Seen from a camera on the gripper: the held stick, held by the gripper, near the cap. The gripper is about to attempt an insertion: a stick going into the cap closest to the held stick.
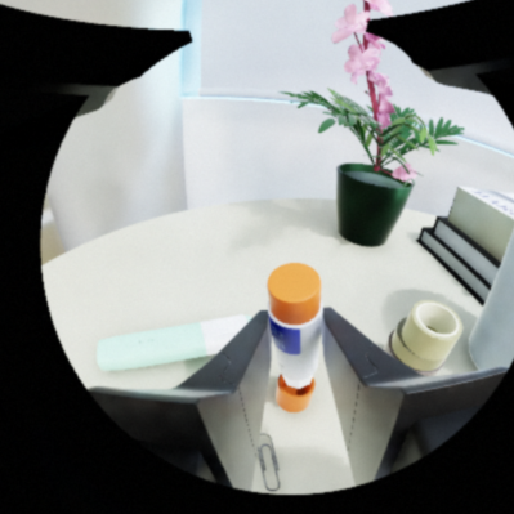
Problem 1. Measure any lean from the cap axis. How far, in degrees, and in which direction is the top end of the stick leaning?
5° to the left

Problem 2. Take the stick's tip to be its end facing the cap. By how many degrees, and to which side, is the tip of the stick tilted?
5° to the right

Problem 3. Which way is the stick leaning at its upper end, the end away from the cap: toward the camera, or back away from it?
Toward the camera

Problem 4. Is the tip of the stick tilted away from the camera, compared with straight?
Yes

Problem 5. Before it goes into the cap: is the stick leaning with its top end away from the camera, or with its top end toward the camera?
toward
